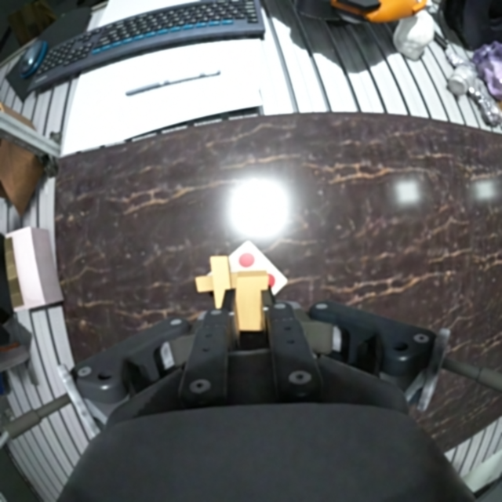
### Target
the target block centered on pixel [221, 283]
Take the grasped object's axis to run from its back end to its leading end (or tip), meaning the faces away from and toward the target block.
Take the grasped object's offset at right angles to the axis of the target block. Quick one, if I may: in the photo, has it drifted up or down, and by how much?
Down, 4.4 mm
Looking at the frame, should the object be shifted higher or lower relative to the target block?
Higher
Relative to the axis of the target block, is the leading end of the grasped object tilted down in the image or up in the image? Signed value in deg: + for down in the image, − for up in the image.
-14
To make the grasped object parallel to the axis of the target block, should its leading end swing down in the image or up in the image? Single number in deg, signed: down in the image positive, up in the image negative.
+14
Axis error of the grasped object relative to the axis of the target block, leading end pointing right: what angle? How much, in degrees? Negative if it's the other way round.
0
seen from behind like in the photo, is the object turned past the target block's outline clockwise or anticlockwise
clockwise
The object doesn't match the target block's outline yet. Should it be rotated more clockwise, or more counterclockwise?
It should be rotated more counterclockwise.
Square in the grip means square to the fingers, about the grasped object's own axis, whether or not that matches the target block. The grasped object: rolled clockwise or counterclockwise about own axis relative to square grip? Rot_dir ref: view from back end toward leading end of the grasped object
clockwise
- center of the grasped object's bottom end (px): [250, 295]
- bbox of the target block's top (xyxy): [210, 255, 232, 310]
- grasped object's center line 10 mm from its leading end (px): [250, 301]
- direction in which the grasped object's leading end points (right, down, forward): [0.00, -0.22, 0.98]
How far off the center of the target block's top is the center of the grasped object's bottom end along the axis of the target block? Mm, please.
Can't tell exactly when looking along the axis: probably 22 to 42 mm. A look from the side would settle it.
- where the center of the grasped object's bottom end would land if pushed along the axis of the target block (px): [251, 289]
